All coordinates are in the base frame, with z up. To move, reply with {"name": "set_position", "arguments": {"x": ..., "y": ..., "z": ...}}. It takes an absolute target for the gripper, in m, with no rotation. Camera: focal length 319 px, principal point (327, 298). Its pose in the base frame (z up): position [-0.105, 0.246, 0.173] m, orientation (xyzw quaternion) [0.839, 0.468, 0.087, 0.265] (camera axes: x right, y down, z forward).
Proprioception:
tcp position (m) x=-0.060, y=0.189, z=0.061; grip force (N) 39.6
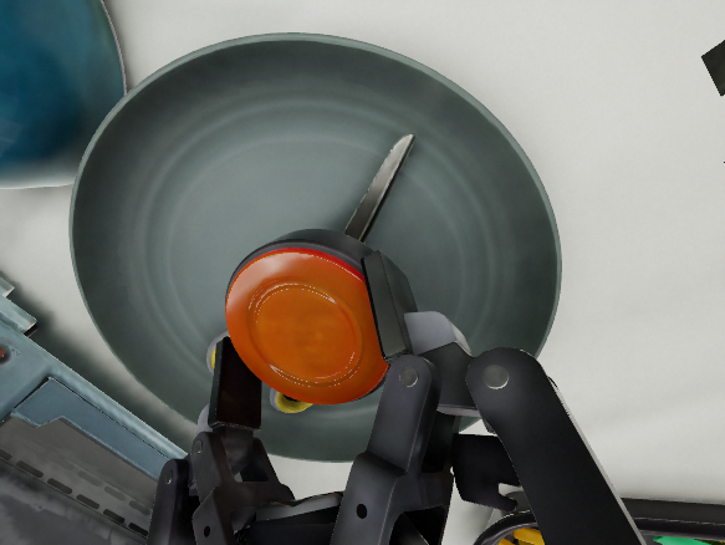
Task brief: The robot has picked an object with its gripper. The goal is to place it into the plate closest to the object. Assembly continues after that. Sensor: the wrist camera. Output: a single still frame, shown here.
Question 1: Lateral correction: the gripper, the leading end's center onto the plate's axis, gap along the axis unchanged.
{"name": "set_position", "arguments": {"x": -0.046, "y": 0.164, "z": 0.061}}
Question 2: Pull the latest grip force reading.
39.6 N
